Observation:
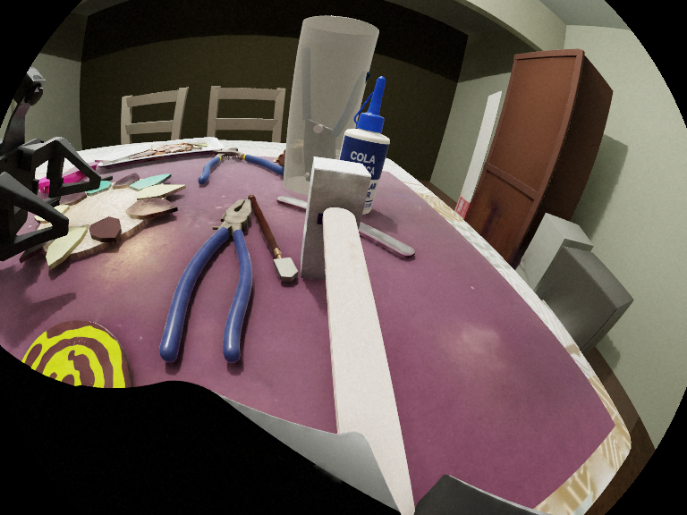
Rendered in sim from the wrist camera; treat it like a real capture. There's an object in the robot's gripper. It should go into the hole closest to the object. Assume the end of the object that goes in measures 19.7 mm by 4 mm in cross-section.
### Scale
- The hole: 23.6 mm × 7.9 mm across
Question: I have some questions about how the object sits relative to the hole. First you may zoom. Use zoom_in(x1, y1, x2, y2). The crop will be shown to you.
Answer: zoom_in(270, 180, 390, 300)
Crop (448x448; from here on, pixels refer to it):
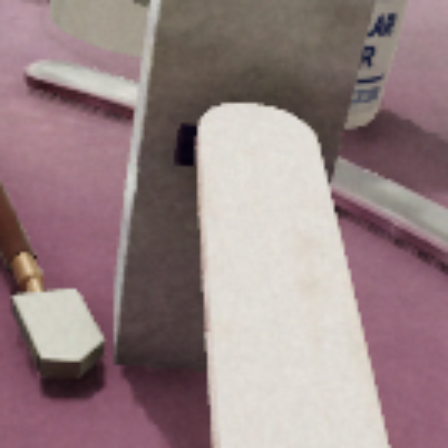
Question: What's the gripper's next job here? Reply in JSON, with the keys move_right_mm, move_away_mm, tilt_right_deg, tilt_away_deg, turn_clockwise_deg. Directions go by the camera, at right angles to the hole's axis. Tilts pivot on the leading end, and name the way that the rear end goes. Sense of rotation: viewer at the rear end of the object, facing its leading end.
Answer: {"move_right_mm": -2.8, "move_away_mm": 11.8, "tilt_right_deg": 3, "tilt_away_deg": -6, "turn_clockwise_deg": -1}
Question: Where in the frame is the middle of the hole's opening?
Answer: [245, 151]
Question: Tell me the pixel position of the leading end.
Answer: [252, 113]
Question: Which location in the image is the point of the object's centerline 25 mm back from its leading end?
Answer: [265, 199]
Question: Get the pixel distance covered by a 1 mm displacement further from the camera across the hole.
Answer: 4.8
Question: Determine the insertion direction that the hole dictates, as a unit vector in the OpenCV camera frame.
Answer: [-0.12, -0.58, 0.81]
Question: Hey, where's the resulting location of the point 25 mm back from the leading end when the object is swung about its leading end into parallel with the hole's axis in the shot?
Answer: [270, 183]
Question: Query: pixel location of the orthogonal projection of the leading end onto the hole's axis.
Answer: [249, 175]
